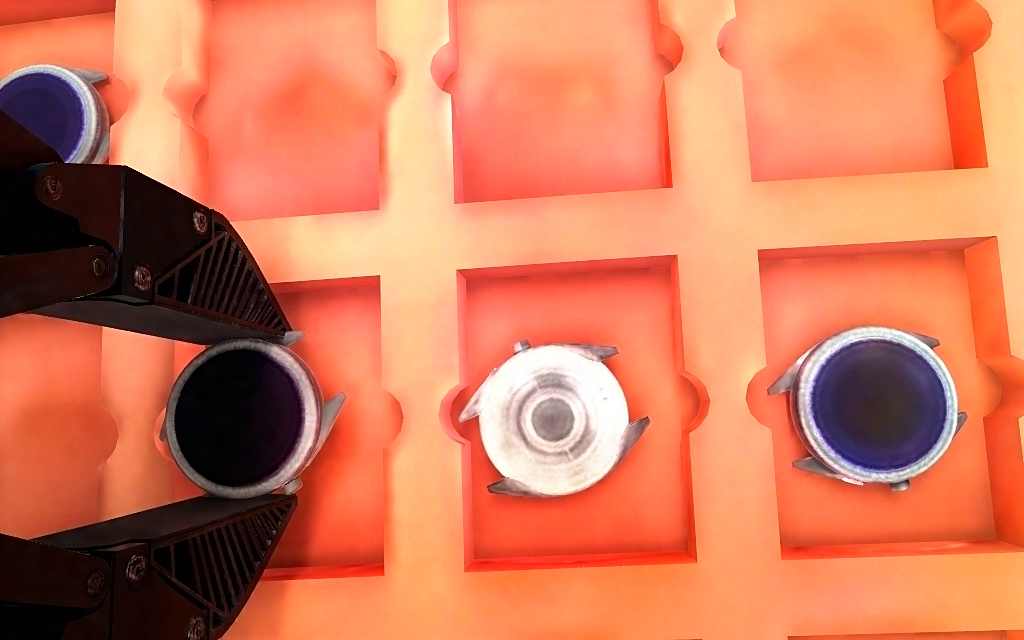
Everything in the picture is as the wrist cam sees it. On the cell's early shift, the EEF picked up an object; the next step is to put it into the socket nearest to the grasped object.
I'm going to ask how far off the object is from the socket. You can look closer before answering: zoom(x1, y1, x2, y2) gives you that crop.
zoom(0, 20, 620, 640)
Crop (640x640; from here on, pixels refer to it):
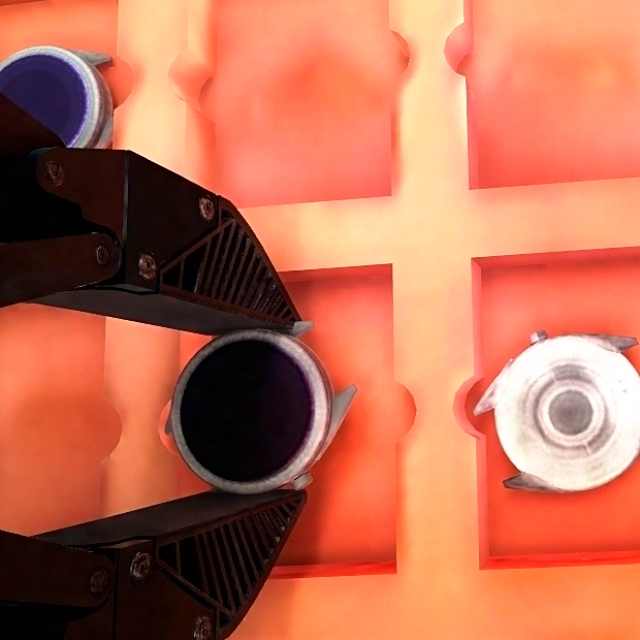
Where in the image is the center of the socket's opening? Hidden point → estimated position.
(285, 421)
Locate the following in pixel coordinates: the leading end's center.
(264, 409)
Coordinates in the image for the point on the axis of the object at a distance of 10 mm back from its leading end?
(246, 410)
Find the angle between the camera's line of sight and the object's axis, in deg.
25.4
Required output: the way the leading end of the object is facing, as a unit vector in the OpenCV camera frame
[0.09, 0.13, 0.99]
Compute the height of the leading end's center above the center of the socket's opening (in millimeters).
1.6
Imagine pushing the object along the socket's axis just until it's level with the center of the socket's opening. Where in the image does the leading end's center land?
(267, 409)
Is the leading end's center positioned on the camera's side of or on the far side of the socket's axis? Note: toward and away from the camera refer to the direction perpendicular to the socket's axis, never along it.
far side
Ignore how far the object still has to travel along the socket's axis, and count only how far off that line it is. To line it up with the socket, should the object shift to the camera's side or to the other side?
the camera's side
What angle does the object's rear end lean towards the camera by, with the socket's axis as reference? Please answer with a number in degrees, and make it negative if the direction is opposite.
0.4
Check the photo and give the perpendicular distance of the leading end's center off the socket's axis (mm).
6.1
